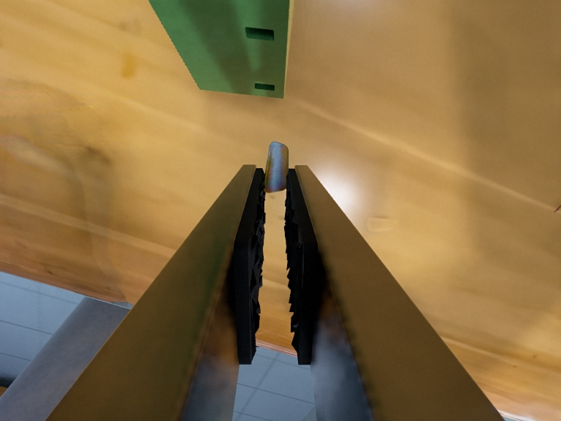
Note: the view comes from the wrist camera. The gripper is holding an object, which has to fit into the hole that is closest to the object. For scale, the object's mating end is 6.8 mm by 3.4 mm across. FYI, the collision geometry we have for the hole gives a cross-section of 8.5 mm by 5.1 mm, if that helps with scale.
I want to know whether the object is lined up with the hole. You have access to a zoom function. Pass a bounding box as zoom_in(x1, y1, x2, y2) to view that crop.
zoom_in(130, 0, 380, 250)
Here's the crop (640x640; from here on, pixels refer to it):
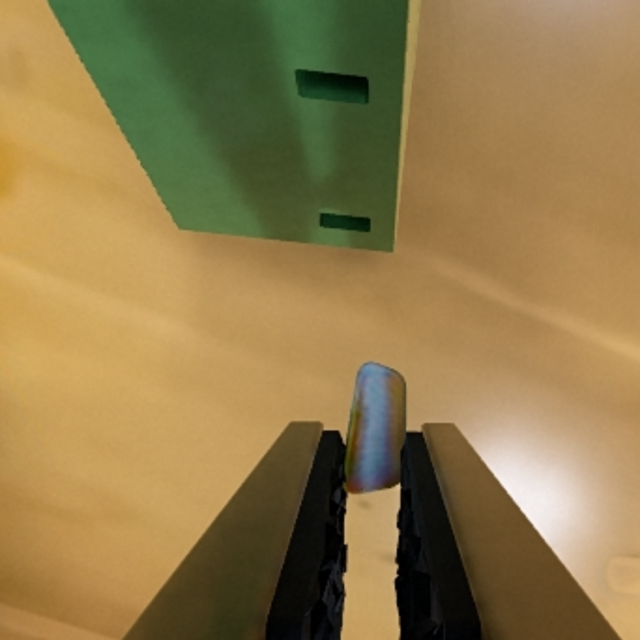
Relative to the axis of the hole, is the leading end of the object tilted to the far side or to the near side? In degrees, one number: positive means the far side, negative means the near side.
-7
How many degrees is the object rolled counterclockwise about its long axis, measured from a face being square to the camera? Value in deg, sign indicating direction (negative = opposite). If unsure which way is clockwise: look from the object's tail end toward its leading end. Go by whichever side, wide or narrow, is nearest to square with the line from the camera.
-7
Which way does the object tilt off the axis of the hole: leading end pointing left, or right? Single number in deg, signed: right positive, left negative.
0
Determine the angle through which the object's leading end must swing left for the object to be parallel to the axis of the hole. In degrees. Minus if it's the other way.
0
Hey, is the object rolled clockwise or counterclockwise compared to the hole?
Clockwise
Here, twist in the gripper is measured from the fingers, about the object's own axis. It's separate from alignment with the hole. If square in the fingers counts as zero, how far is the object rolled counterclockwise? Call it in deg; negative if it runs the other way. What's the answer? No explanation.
-7
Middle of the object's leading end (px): [381, 363]
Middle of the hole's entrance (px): [332, 87]
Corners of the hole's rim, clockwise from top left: [293, 68], [368, 76], [369, 104], [298, 97]
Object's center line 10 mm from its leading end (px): [372, 450]
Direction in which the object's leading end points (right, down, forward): [0.11, -0.99, -0.08]
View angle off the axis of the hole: 57°
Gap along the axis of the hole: 31.4 mm
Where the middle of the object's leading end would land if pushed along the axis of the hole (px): [409, 98]
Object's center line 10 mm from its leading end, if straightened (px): [372, 449]
